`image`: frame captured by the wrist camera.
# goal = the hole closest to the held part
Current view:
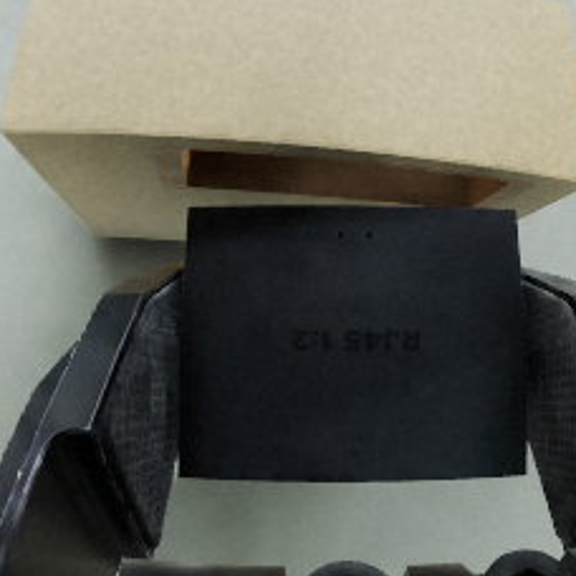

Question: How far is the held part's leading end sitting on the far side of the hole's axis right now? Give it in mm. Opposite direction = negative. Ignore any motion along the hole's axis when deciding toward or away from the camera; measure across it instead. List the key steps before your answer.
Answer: Leading end at (352, 222), hole at (343, 181)
Gap along the axis ≈ 6.8 mm
Pushed straight in, it lands at (352, 186)
Its miss has a component of 4.7 px away from the camera
Scale that way ≈ 1.79 px/mm
Offset = 4.7 / 1.79 = 2.6 mm
Answer: 2.6
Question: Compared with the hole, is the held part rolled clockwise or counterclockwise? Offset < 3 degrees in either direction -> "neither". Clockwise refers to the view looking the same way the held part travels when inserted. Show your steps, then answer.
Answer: Across its leading end, its midline runs from (198, 223) to (501, 225)
Matched to the hole, that would run from (194, 214) to (492, 233)
So it's rolled about 10° counterclockwise
Answer: Counterclockwise
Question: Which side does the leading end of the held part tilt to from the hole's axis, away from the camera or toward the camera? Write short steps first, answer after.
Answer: If it were straight, the held part would be seen about 75° from end-on
It's seen about 72° from end-on
Its rear end leans 75 - 72 = 3° toward the camera, so its leading end points away from the camera
Answer: Away
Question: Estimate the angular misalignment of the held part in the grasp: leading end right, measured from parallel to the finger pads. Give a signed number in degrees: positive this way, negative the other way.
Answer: 0
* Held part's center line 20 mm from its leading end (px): (352, 333)
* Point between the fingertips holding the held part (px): (350, 272)
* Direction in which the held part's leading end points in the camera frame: [0.01, -0.98, 0.19]
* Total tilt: 3 degrees
